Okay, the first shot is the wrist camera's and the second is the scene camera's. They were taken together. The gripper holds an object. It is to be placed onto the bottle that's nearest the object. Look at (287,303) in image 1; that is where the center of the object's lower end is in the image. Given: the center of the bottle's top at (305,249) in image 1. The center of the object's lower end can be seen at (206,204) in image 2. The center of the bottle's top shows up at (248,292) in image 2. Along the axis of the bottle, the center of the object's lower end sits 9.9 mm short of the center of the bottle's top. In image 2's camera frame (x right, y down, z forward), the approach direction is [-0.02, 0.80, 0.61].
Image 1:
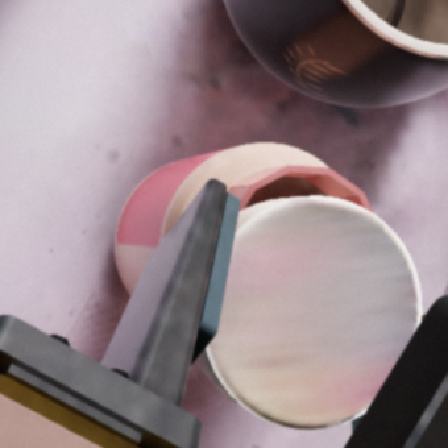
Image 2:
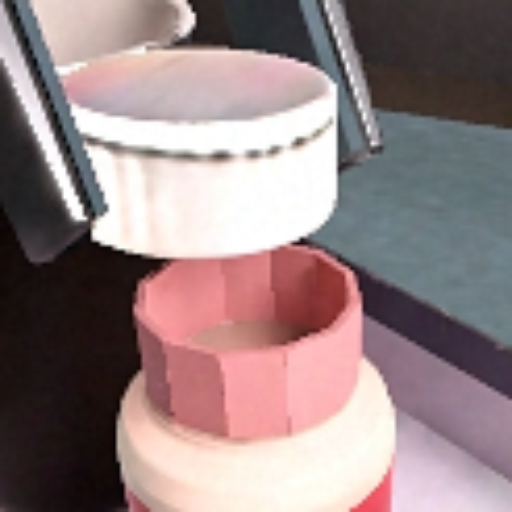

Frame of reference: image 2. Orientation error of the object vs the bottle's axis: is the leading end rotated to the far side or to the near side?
near side
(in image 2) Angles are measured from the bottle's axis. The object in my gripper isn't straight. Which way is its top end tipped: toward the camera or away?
Away from the camera.
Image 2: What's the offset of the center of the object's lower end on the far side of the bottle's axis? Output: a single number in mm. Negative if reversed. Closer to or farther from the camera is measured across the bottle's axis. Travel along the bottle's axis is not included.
11.3
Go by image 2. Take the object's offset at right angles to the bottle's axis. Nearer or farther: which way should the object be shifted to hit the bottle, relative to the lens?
Nearer
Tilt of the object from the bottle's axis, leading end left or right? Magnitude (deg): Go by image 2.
1 deg left
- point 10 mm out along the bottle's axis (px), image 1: (323,250)
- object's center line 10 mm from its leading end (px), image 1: (303,307)
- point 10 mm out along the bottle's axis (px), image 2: (243,234)
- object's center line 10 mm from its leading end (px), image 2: (201,142)
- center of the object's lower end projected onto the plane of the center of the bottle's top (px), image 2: (211,259)
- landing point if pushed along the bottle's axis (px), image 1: (271,300)
